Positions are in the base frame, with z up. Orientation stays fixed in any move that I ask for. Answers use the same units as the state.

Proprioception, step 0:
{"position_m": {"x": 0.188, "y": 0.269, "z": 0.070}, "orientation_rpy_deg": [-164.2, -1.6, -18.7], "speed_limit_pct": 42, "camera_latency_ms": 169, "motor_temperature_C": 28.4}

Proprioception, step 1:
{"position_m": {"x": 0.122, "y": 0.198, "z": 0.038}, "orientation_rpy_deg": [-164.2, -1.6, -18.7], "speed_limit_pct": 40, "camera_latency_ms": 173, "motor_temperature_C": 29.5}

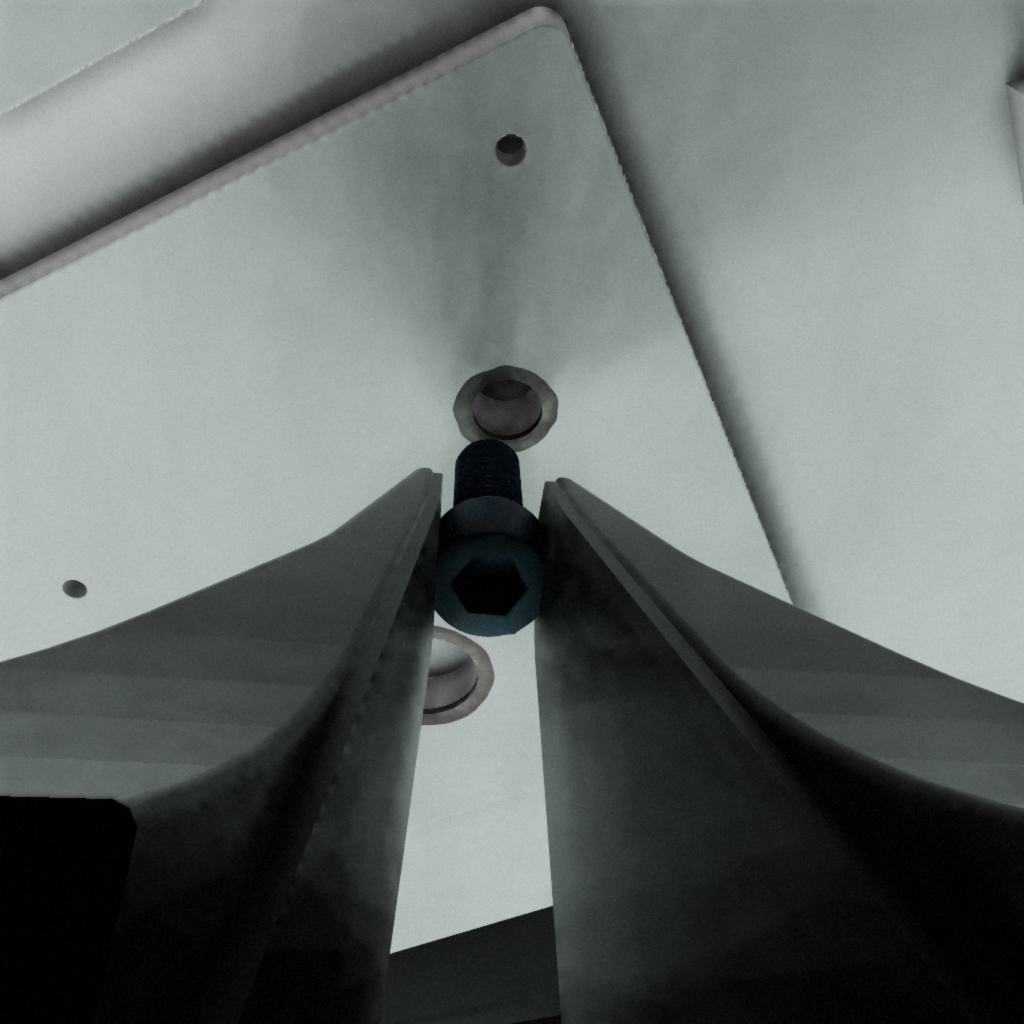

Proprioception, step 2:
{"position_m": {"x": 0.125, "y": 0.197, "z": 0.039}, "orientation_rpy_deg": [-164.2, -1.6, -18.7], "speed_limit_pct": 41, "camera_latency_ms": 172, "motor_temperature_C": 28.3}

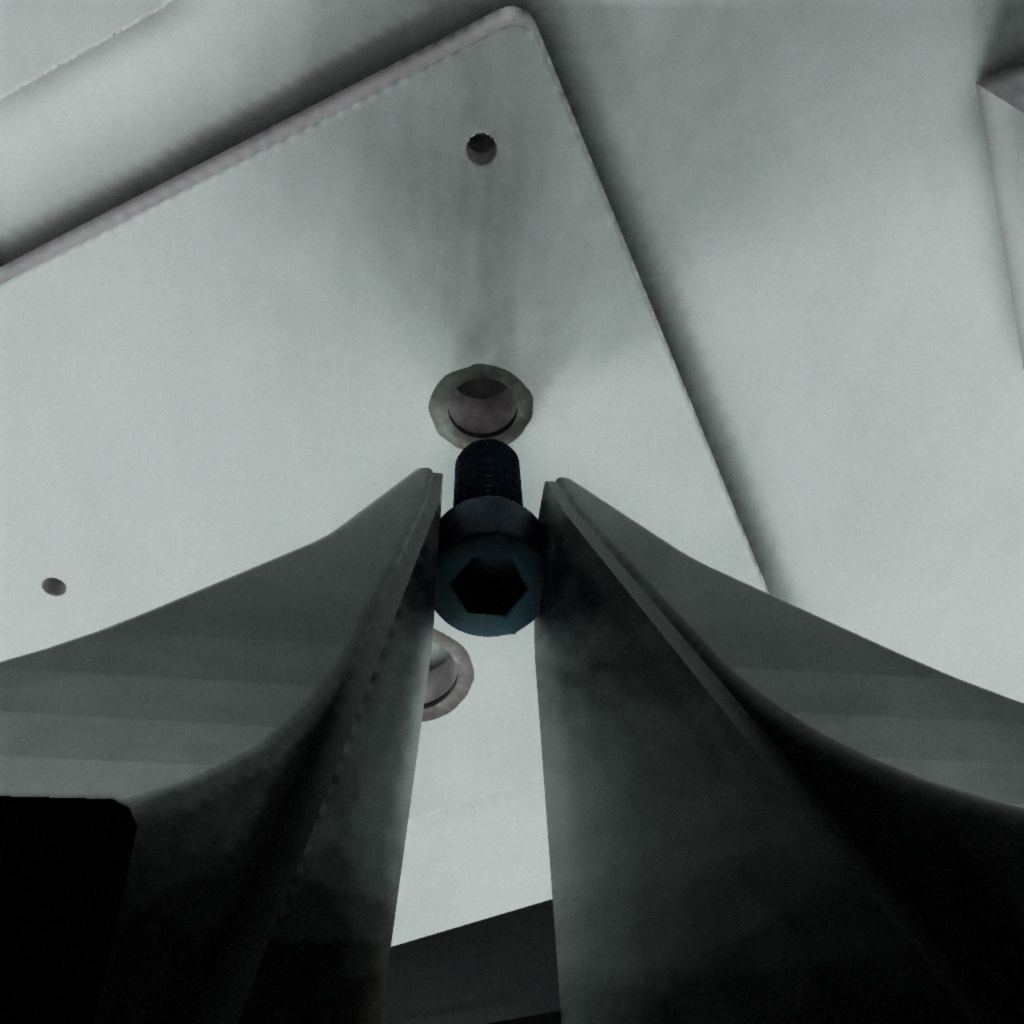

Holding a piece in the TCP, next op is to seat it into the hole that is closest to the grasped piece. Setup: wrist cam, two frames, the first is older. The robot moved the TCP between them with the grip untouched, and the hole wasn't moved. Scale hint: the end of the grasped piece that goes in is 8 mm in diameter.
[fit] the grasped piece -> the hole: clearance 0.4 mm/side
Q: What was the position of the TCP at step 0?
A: {"x": 0.188, "y": 0.269, "z": 0.070}

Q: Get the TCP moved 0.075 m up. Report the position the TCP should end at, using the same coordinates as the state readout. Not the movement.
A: {"x": 0.125, "y": 0.197, "z": 0.114}
